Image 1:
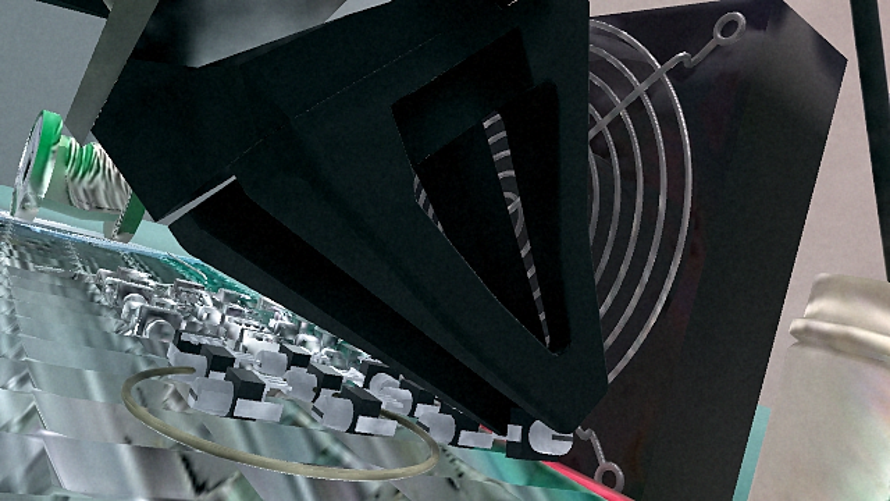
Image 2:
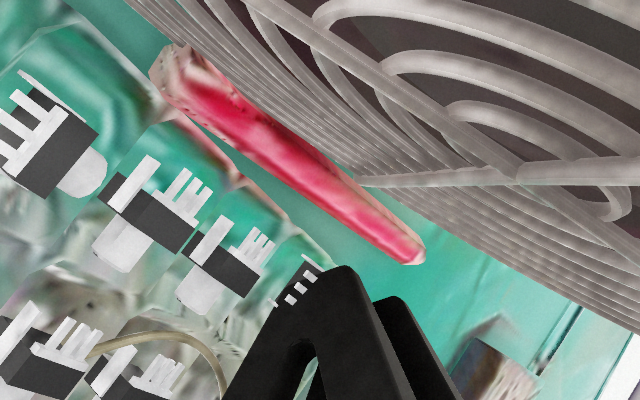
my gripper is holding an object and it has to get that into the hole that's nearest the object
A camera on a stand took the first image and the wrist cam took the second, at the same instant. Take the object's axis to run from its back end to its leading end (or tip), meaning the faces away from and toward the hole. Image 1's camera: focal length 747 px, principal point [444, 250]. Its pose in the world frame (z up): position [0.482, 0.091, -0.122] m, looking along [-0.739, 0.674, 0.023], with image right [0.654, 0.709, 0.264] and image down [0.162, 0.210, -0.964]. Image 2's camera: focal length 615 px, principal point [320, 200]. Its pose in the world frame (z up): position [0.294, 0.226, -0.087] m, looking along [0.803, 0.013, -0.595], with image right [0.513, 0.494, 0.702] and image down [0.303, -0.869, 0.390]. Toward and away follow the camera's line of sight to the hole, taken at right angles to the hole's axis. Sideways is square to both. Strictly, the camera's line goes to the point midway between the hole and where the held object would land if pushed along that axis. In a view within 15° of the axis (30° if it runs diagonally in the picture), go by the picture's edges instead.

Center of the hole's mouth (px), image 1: [516, 469]
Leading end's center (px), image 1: [531, 459]
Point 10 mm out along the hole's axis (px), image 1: [529, 419]
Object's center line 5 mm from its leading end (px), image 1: [533, 433]
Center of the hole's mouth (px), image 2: [279, 295]
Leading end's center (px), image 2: [296, 285]
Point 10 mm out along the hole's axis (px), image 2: [315, 321]
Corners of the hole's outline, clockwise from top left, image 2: [295, 227], [332, 265], [265, 358], [217, 330]
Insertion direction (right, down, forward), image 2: [-0.70, -0.39, 0.60]
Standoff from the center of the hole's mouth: 2 mm
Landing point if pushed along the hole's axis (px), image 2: [289, 280]
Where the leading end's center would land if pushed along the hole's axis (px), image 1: [528, 470]
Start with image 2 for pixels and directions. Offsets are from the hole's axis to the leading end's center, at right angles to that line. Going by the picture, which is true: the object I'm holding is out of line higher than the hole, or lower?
higher
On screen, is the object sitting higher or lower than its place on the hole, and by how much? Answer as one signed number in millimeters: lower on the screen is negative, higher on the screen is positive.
+3 mm
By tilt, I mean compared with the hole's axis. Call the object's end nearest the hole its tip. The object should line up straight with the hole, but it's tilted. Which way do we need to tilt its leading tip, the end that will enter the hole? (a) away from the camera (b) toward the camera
b
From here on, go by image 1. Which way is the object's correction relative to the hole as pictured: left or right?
Left
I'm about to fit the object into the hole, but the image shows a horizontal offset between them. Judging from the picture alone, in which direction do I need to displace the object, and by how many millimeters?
Left, 2 mm.
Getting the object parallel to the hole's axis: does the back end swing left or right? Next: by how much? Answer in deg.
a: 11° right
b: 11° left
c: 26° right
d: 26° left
a
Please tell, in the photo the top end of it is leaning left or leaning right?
left
